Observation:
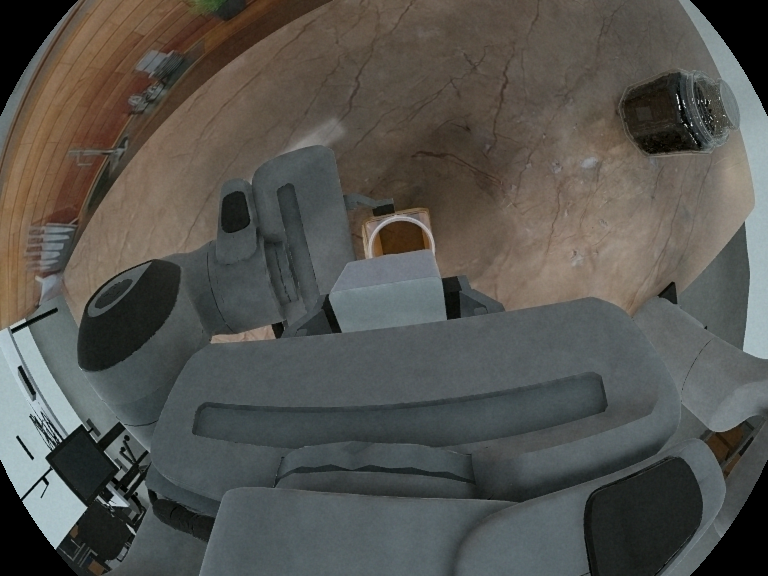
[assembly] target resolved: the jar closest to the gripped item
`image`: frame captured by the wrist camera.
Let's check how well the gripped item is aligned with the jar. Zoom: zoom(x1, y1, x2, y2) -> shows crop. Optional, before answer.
zoom(310, 170, 490, 350)
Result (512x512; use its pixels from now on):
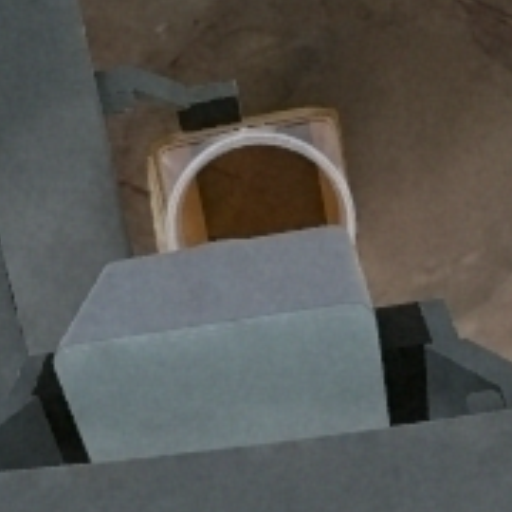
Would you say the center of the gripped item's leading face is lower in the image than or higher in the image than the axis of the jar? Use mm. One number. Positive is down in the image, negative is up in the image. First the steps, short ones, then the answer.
Leading end at [245, 349], jar at [261, 230]
Gap along the axis ≈ 42.5 mm
Pushed straight on, it lands at [247, 302]
Its miss has a component of 71.8 px down in the image
Scale that way ≈ 3.78 px/mm
Offset = 71.8 / 3.78 = 19.0 mm
So: +19.0
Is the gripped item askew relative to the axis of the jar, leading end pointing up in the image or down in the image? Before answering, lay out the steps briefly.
Leading end at [245, 349]
30 mm back along its center line: [238, 439]
If it were straight, that would be at [244, 398]
The difference has a component of 43.3 px down in the image
At about 5.15 px/mm, that's 43.3 / 5.15 = 8.4 mm
Its tail end leans asin(8.4 / 30) = 16° that way, so its leading end points up in the image
So: Up
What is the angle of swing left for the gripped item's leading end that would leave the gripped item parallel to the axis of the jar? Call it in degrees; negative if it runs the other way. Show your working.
Leading end at [245, 349]
30 mm back along its center line: [238, 439]
If it were straight, that would be at [244, 398]
The difference has a component of 4.8 px left
At about 5.56 px/mm, that's 4.8 / 5.56 = 0.9 mm
Its tail end leans asin(0.9 / 30) = 2° that way, so its leading end points right
So: +2
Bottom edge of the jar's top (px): [260, 321]
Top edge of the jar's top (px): [262, 136]
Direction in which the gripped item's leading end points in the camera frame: [0.08, -0.53, 0.84]
